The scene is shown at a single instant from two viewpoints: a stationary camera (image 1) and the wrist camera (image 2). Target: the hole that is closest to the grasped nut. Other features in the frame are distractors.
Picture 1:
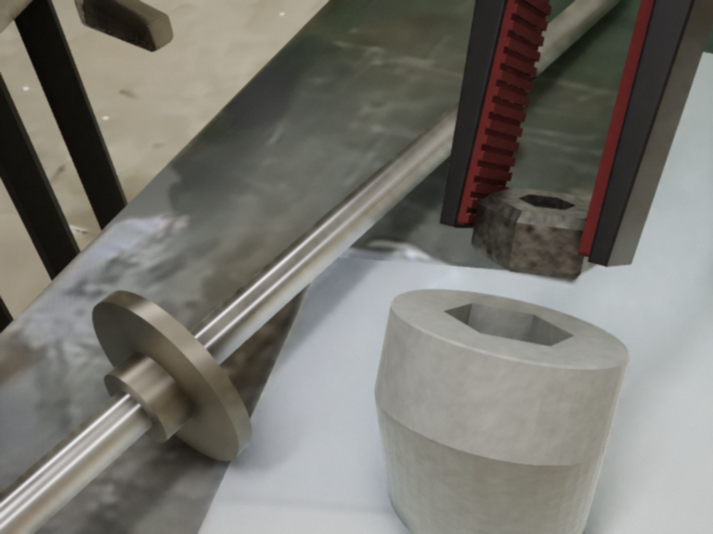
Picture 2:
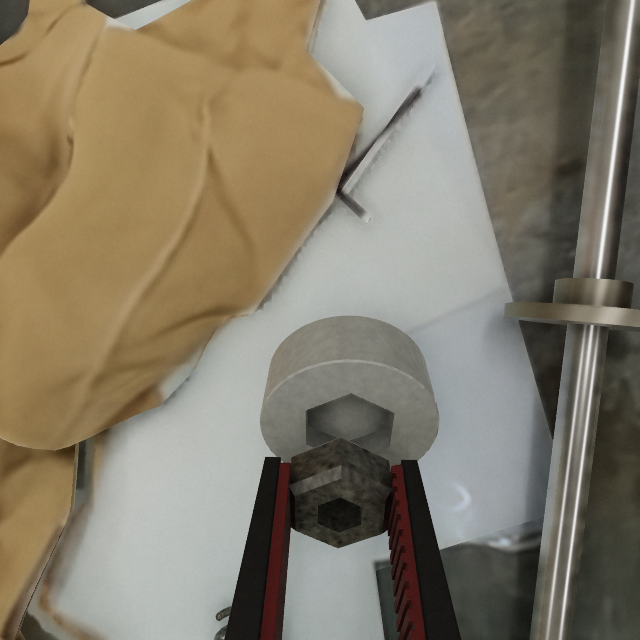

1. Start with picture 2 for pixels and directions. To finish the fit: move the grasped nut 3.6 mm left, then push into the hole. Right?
No. That move goes the wrong way. Tilt the grasped nut's rear end 7.4° away from the camera, pivoting on its leading end. Shift the grasped nut 3.6 mm right. Then slide it straight in.
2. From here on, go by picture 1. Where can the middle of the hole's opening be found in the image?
[508, 323]
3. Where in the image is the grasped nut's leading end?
[536, 258]
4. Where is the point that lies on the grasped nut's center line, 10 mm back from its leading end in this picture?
[542, 222]
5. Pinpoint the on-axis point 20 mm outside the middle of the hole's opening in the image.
[524, 251]
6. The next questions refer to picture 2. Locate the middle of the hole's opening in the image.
[348, 429]
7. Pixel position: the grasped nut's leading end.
[339, 474]
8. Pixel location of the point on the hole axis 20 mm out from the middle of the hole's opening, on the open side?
[350, 477]
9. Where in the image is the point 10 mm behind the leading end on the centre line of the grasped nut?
[339, 499]
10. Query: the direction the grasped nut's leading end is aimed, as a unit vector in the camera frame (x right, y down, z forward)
[0.03, -0.46, 0.89]
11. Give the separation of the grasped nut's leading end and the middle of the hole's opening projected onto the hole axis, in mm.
19.1
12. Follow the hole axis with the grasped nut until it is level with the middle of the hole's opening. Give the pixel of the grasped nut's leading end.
[338, 429]
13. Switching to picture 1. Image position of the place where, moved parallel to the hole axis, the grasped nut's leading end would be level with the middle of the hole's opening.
[520, 327]
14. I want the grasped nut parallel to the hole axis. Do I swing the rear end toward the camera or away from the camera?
Away
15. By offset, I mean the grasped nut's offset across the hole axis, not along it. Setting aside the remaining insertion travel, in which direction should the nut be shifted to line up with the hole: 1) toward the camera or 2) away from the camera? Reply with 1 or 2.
2
